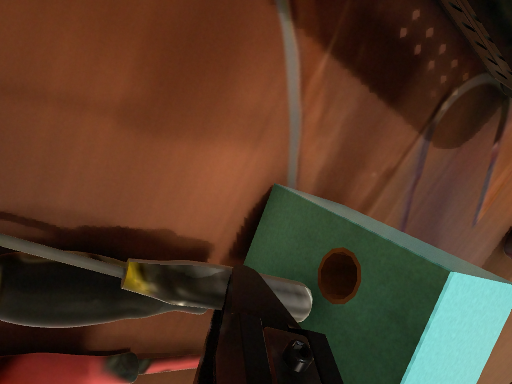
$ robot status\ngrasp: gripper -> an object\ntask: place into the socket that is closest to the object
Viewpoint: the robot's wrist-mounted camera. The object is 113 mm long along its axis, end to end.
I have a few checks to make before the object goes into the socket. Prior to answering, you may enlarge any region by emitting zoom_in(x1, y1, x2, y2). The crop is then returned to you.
zoom_in(120, 124, 380, 384)
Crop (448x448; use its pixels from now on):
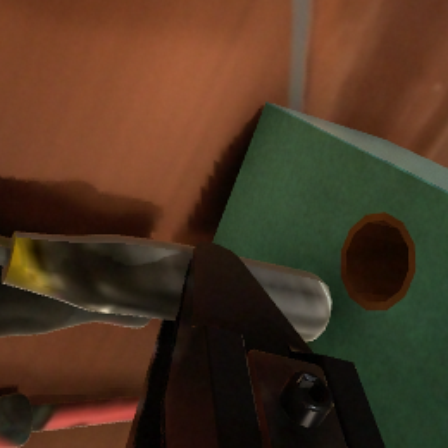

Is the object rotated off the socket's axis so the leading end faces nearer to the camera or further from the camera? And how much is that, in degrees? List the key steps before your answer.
If it were straight, the object would be seen about 45° from end-on
It's seen about 57° from end-on
Its back end leans 57 - 45 = 12° further from the camera, so its leading end points nearer to the camera
So: Nearer, 12 deg

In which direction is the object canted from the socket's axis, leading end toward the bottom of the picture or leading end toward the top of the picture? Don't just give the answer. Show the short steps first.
Leading end at [318, 310]
50 mm back along its center line: [46, 255]
If it were straight, that would be at [62, 288]
The difference has a component of 29.0 px toward the top of the picture
At about 7.1 px/mm, that's 29.0 / 7.1 = 4.1 mm
Its back end leans asin(4.1 / 50) = 5° that way, so its leading end points toward the bottom of the picture
So: Down

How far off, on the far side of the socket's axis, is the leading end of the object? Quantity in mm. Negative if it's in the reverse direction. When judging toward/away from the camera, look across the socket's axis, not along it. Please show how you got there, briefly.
Leading end at [318, 310], socket at [375, 260]
Gap along the axis ≈ 8.3 mm
Pushed straight in, it lands at [349, 312]
Its miss has a component of 22.3 px further from the camera
Scale that way ≈ 4.1 px/mm
Offset = 22.3 / 4.1 = 5.4 mm
So: 5.4

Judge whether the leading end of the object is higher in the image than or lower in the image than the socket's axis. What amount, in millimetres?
Lower, 9.9 mm

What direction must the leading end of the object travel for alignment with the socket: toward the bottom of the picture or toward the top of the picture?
Up

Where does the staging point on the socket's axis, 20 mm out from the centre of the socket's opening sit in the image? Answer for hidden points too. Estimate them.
[297, 248]

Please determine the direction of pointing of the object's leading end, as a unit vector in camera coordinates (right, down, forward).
[0.88, 0.28, 0.38]

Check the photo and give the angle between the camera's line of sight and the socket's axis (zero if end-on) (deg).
40 deg

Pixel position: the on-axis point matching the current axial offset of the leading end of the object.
[345, 256]
